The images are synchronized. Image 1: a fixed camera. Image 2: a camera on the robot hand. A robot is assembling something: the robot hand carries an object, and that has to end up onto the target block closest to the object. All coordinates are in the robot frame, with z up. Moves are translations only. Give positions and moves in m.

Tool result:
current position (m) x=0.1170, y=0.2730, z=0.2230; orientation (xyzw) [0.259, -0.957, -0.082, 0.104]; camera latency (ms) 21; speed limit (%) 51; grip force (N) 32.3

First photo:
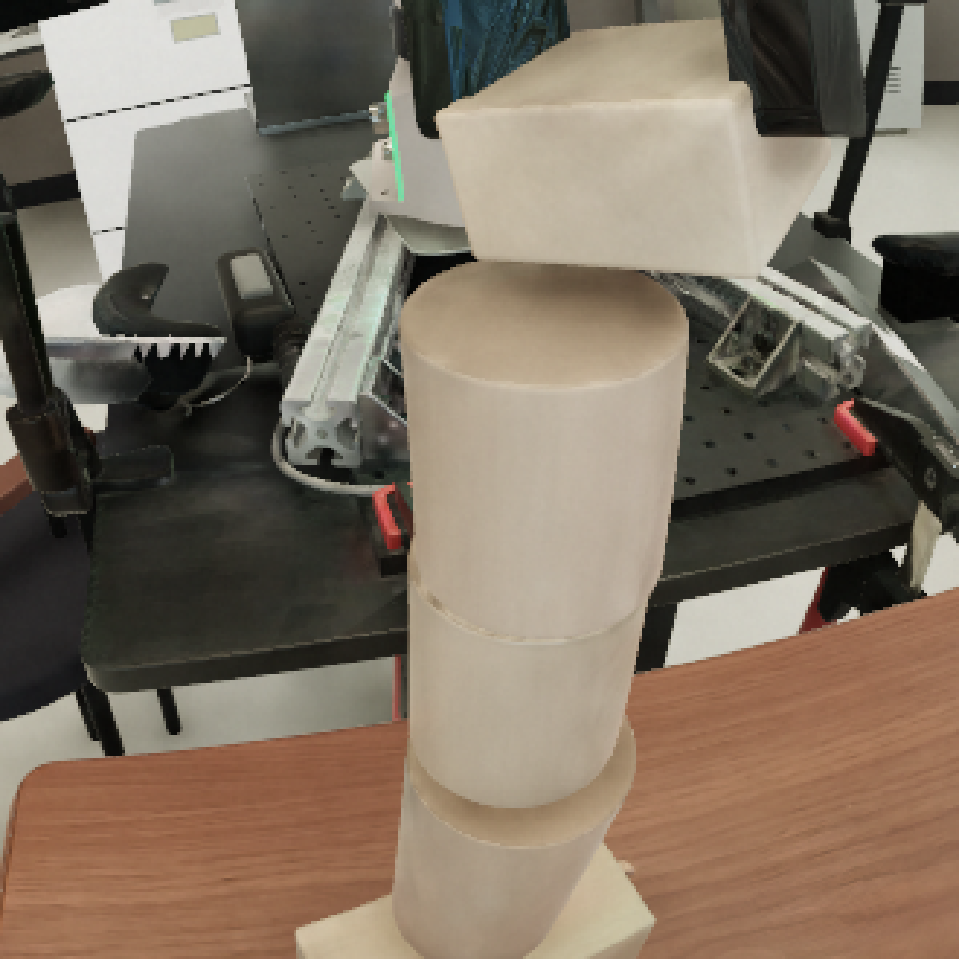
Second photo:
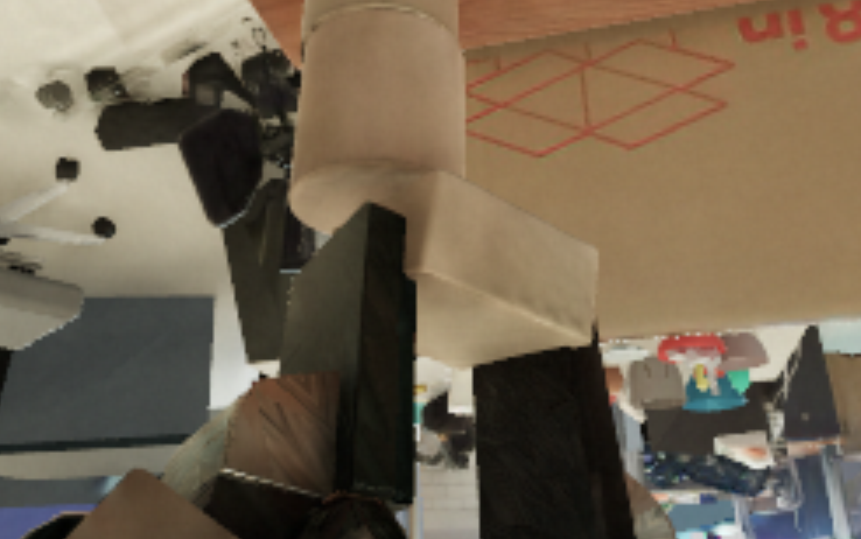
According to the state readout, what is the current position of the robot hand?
x=0.1170, y=0.2730, z=0.2230
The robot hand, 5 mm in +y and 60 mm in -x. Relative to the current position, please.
x=-0.0600, y=0.0050, z=0.0000
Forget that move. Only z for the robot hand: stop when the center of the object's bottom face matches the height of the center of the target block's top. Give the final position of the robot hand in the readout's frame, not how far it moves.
x=0.1170, y=0.2730, z=0.2151
